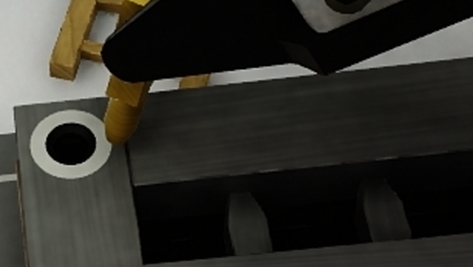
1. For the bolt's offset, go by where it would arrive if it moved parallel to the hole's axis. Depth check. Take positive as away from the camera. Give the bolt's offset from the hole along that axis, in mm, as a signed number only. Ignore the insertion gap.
-1
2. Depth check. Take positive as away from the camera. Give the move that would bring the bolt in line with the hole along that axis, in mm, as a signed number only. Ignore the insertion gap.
+1
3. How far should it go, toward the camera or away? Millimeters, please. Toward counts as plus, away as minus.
-1 mm
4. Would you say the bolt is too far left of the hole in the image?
No
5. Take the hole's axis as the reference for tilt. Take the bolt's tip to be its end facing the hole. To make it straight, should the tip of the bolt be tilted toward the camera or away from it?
The tip should be tilted 13° away from the camera.
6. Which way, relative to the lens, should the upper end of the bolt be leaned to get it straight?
Toward the lens
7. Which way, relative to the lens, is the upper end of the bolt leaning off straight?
Away from the lens
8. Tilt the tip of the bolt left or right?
Right
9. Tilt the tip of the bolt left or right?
Right
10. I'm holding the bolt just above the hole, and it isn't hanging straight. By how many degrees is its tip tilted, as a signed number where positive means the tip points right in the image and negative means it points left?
-12°
